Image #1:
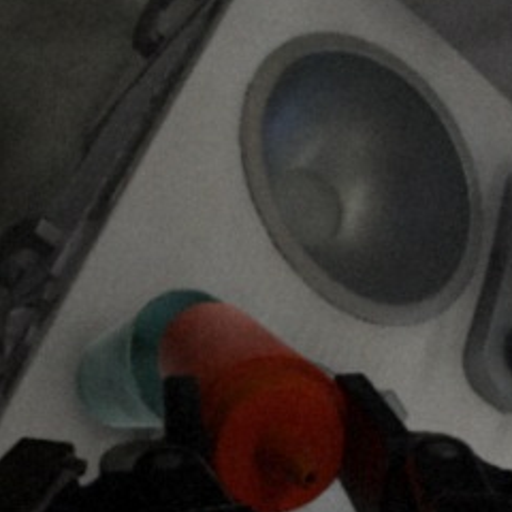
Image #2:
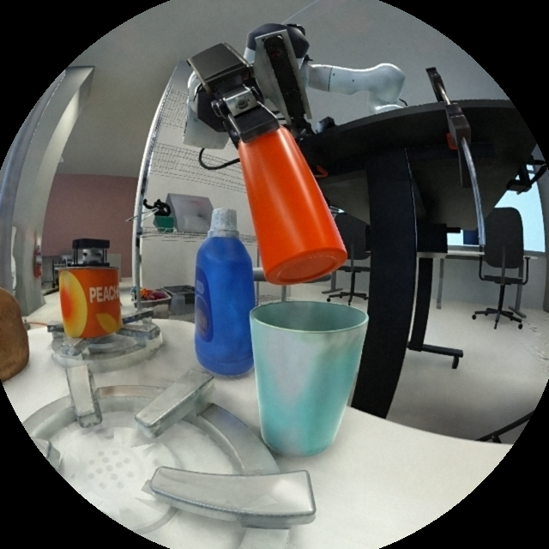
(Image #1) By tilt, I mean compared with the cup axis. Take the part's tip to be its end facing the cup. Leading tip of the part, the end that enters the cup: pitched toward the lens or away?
Away
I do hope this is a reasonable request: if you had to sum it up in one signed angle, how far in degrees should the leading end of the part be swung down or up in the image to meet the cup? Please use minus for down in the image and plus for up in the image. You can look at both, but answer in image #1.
-14°
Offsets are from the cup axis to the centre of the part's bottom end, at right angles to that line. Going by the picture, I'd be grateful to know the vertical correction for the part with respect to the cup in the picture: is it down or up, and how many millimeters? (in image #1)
Up, 1.1 mm
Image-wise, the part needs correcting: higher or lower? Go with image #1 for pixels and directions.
Higher
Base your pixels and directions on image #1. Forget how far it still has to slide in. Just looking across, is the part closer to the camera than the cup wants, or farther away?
closer
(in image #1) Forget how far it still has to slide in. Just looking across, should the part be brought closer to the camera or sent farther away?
farther away
